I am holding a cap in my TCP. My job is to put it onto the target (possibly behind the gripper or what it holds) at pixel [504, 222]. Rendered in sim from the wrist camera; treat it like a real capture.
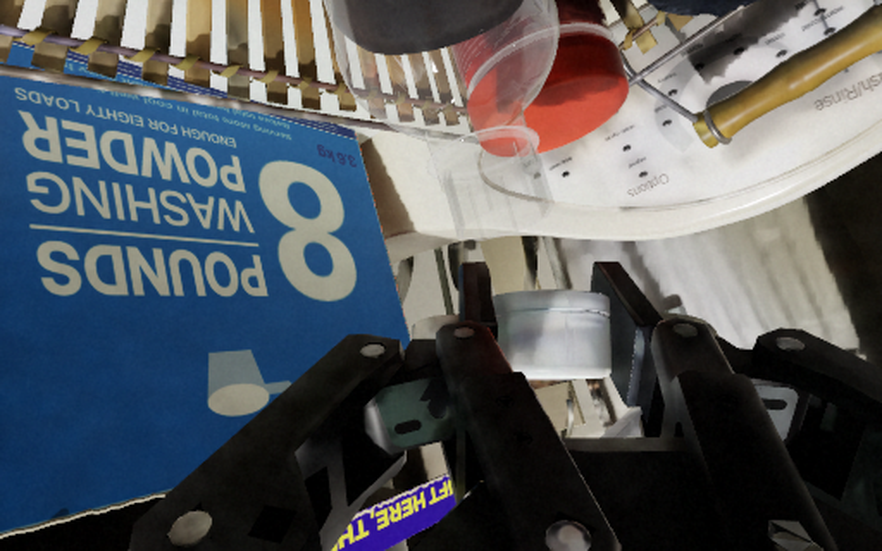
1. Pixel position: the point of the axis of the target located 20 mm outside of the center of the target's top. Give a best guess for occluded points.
[526, 295]

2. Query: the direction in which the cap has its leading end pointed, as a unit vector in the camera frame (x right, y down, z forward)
[0.00, -0.98, 0.20]

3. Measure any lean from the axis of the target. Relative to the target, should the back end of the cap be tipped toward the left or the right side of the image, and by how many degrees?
Toward the right side, 15 degrees

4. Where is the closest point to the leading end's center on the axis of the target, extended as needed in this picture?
[528, 303]

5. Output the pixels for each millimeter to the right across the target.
3.9

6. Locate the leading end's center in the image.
[546, 299]

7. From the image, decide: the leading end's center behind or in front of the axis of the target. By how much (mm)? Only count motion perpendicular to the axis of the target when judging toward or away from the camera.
behind, 2.9 mm

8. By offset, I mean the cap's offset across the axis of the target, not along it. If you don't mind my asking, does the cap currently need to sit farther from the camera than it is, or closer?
closer

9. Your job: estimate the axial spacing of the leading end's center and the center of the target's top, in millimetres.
22.0 mm

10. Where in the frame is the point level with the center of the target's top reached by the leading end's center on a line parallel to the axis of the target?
[522, 220]
